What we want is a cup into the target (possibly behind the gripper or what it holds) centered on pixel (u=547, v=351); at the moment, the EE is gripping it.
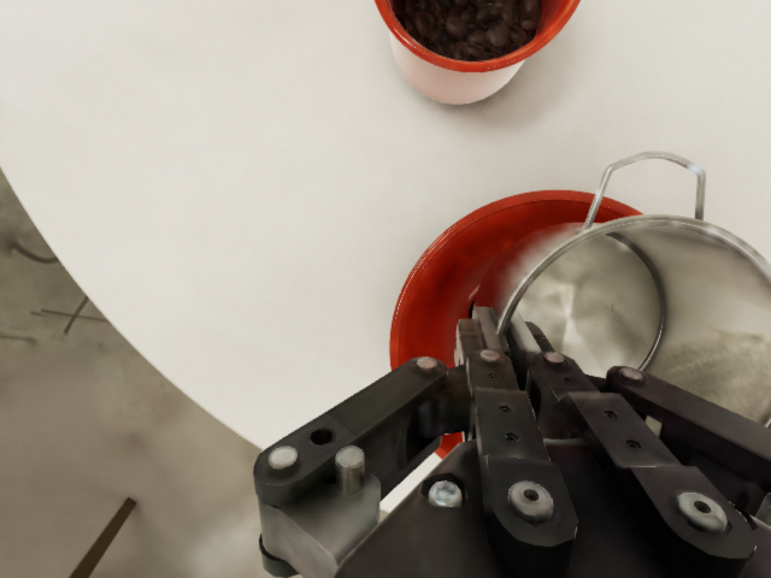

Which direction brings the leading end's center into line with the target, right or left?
left
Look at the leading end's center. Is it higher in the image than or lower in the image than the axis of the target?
higher
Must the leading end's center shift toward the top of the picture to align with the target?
no
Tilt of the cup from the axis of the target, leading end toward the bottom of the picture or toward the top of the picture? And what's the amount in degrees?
up, 1 degree
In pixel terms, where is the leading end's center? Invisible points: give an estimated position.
(567, 318)
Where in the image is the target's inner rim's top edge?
(556, 198)
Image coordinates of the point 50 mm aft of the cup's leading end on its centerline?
(618, 350)
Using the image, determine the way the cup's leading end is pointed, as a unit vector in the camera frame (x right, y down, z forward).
[0.05, -0.16, 0.99]
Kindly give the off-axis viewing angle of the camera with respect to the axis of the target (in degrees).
23 degrees
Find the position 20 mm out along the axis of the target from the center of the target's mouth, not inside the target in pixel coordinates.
(560, 363)
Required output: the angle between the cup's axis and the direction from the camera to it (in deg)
24 degrees
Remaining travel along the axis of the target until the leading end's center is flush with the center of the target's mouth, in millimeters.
14.4 mm
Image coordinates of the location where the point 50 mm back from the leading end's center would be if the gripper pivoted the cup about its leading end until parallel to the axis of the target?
(615, 348)
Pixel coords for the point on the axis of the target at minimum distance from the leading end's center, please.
(556, 360)
